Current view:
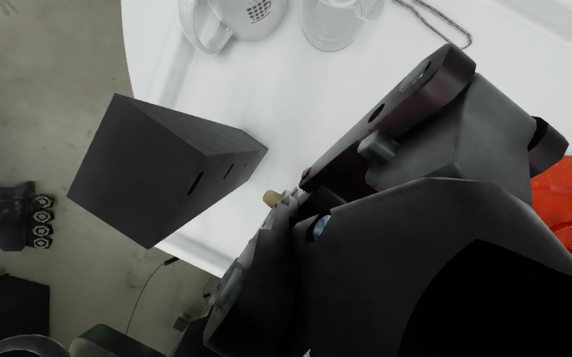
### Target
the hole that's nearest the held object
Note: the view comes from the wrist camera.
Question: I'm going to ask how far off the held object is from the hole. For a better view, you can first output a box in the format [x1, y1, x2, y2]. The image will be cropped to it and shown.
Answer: [190, 120, 290, 220]
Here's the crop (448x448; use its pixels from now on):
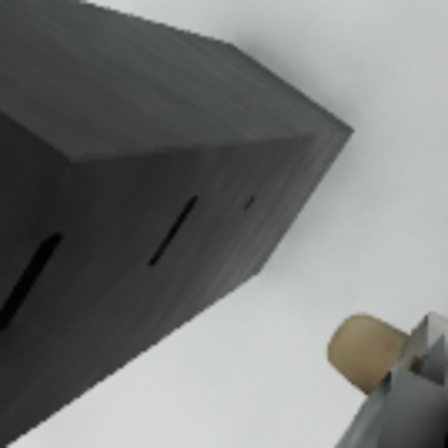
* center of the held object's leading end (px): [336, 330]
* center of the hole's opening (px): [173, 231]
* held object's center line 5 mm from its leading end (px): [363, 349]
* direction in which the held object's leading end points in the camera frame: [-0.81, -0.58, -0.06]
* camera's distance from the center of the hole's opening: 13.5 cm
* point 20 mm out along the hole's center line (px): [283, 306]
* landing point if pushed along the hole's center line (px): [177, 221]
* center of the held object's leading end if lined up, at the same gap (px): [330, 338]
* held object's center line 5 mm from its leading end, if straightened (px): [363, 348]
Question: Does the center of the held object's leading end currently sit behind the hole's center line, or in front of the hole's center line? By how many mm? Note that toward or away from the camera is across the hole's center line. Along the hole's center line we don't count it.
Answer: Can't tell exactly from this view: somewhere between 9.0 mm in front and 1.0 mm behind. A closer look or another angle would help.
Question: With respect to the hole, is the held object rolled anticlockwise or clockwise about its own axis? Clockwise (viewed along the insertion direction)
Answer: clockwise
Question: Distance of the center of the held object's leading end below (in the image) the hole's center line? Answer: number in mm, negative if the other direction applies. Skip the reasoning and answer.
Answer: -1.5
